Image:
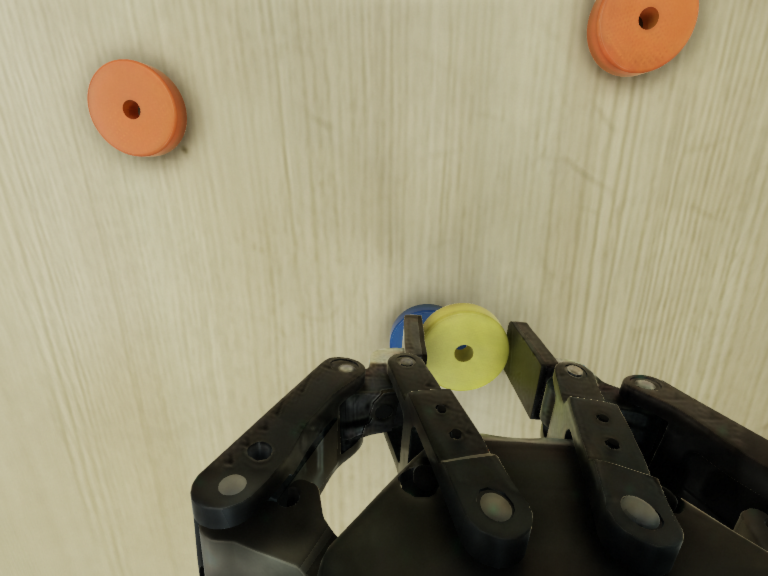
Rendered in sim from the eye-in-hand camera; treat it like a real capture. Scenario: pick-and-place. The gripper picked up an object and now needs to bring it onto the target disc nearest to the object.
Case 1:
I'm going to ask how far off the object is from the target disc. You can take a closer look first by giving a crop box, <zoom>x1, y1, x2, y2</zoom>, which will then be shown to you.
<zoom>320, 190, 570, 440</zoom>
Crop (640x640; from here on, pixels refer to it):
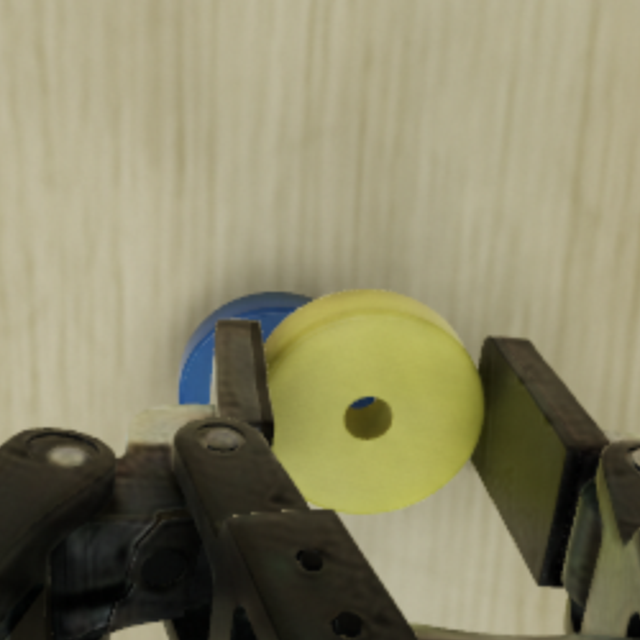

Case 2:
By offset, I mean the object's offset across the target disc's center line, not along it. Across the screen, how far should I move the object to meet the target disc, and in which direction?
14.5 mm to the left

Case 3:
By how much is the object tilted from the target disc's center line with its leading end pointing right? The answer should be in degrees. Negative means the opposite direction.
0

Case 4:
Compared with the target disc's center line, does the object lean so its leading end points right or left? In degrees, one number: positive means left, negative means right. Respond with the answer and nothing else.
0

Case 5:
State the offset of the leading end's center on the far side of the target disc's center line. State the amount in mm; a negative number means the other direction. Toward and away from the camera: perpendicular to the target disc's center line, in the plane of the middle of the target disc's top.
-9.0

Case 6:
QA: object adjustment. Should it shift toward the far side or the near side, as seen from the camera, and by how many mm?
Far side, 9.0 mm
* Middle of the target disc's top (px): (276, 399)
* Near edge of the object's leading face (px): (336, 289)
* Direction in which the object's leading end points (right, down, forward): [0.01, -0.34, 0.94]
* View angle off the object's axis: 29°
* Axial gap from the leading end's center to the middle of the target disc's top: 20.0 mm
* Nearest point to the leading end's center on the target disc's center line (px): (285, 453)
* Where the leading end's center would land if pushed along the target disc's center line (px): (342, 340)
